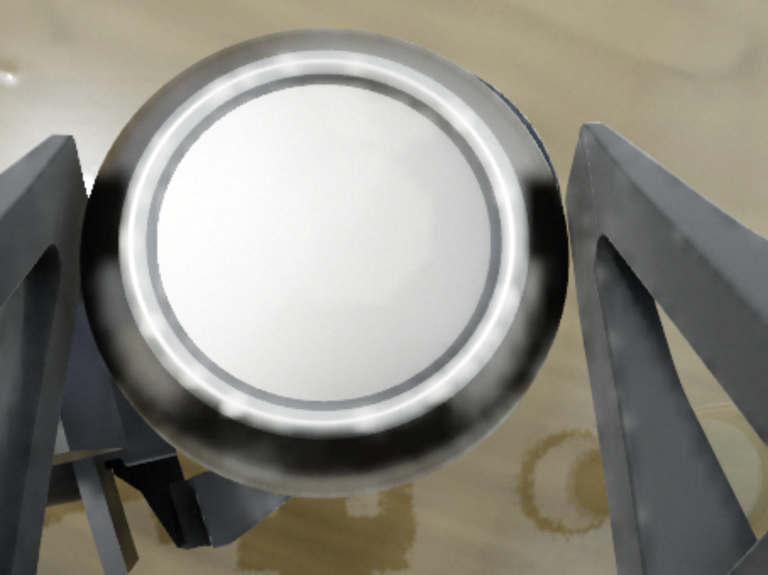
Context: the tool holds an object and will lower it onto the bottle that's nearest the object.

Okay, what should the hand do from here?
Move the object 10.7 mm right and 14.9 mm up in the image. Then guide it straight on.

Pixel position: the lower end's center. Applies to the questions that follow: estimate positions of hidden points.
(324, 258)

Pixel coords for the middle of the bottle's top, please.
(388, 207)

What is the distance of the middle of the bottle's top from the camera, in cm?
15.1 cm

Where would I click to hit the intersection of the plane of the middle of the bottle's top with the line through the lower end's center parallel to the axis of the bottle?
(324, 295)

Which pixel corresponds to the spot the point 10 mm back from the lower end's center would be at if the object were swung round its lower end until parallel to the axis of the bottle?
(324, 239)

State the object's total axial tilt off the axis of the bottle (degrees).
1 deg
